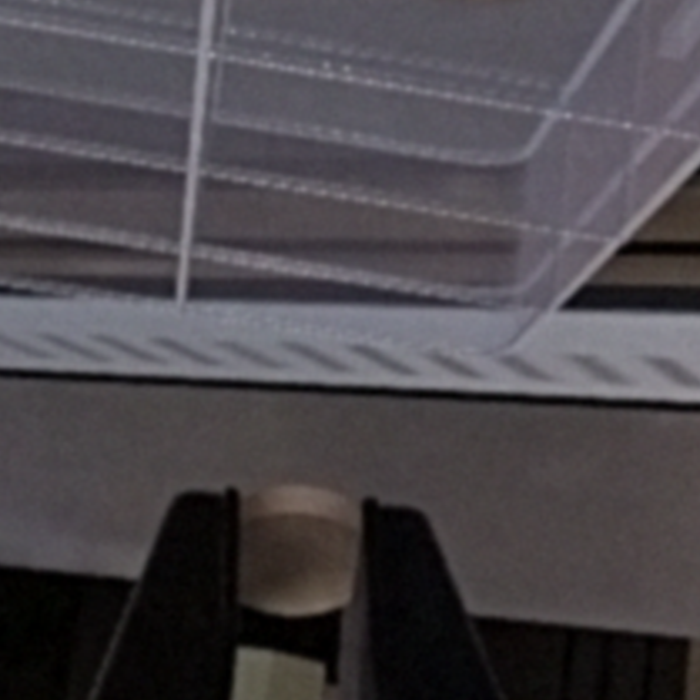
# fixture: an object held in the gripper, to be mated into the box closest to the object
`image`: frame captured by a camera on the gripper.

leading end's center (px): (294, 524)
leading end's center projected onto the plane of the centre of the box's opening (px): (336, 238)
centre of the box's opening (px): (388, 245)
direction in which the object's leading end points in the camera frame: [0.00, -0.69, 0.72]
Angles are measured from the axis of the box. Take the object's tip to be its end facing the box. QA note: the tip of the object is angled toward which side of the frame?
Left
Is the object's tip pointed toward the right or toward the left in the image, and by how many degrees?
Toward the left, 7°
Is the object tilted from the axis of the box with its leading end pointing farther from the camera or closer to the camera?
farther
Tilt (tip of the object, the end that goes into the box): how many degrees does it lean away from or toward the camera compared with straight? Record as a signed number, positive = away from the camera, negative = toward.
33°
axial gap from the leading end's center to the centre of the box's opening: 22.1 mm
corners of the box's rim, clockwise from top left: (198, 171), (616, 239), (549, 307), (190, 250)
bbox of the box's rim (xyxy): [190, 171, 616, 307]
